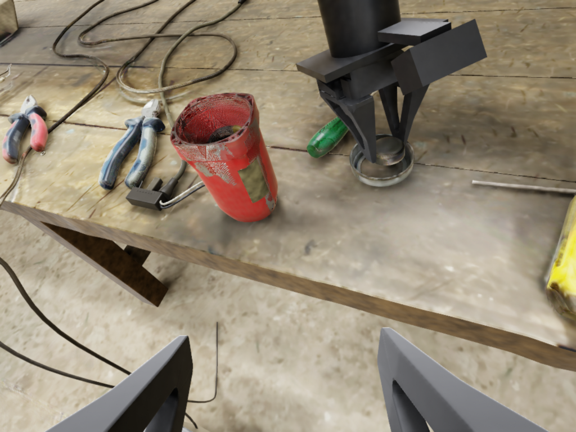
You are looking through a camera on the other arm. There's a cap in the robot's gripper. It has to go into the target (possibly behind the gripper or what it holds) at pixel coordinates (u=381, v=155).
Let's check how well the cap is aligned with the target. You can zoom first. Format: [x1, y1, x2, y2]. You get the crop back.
[310, 100, 470, 260]
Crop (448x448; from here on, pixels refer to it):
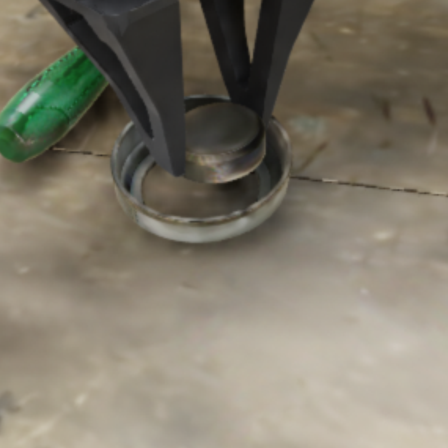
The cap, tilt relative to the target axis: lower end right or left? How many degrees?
right, 5°
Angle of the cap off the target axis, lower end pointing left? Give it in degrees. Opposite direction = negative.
-5
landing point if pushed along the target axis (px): (216, 169)
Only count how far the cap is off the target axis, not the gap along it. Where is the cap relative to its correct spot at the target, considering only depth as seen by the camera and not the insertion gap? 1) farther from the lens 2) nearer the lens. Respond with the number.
2
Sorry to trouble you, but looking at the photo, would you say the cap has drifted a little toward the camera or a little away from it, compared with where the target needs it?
toward
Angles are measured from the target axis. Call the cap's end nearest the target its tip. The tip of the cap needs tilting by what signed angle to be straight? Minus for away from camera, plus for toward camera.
-7°
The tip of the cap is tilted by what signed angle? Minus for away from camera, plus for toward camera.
+7°
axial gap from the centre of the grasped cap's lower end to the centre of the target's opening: 7.1 mm
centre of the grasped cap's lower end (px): (217, 154)
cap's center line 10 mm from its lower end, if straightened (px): (217, 133)
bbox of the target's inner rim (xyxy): [116, 97, 287, 217]
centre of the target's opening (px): (199, 154)
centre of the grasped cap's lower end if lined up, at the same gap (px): (199, 139)
